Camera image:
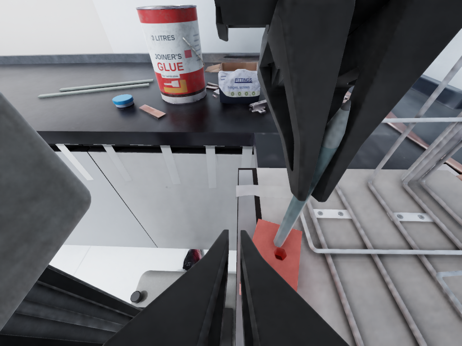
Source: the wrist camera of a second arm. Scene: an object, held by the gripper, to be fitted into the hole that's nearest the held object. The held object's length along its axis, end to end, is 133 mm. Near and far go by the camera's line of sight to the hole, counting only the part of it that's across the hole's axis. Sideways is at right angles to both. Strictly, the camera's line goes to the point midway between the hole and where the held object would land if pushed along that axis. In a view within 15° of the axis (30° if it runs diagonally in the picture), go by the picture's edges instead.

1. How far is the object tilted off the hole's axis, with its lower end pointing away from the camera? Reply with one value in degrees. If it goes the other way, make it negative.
3
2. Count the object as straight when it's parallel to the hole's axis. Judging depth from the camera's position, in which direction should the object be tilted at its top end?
Away from the camera's position
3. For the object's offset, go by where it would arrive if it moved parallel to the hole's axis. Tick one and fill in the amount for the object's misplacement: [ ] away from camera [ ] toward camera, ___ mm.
Away from camera, 4.2 mm
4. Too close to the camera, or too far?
Too far.
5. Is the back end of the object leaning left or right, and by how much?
Right, 3°
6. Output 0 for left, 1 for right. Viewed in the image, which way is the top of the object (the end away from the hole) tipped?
1
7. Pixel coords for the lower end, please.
(278,242)
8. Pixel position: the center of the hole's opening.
(280,253)
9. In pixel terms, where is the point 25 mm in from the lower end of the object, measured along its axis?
(283,231)
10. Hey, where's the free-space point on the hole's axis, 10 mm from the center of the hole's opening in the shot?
(282,249)
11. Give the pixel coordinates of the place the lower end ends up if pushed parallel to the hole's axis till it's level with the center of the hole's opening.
(276,247)
